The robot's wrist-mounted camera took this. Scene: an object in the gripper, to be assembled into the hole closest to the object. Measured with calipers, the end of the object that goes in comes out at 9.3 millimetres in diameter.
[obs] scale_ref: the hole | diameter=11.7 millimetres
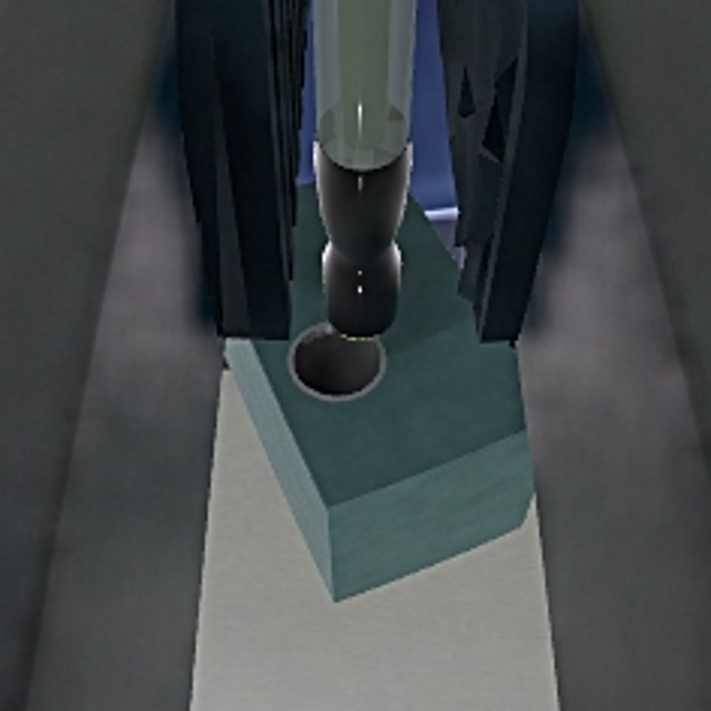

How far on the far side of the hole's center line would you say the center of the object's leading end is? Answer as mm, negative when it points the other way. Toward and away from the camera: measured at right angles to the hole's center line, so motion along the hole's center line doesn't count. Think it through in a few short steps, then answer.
Leading end at (361, 312), hole at (337, 359)
Gap along the axis ≈ 8.0 mm
Pushed straight in, it lands at (361, 344)
Its miss has a component of 15.6 px away from the camera
Scale that way ≈ 5.99 px/mm
Offset = 15.6 / 5.99 = 2.6 mm
Answer: +2.6

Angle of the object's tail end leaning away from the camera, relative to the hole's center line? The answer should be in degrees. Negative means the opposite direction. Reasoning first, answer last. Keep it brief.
If it were straight, the object would be seen about 34° from end-on
It's seen about 26° from end-on
Its tail end leans 34 - 26 = 8° toward the camera, so its leading end points away from the camera
Answer: -8

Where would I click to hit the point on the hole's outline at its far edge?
(336, 324)

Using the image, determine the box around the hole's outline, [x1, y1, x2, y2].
[293, 325, 380, 396]

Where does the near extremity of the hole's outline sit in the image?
(337, 396)

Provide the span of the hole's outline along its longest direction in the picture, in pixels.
87 px

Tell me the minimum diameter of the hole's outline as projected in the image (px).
71 px

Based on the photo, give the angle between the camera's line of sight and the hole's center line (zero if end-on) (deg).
31 degrees

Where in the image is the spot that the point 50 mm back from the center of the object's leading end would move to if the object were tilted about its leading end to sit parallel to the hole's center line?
(361, 20)
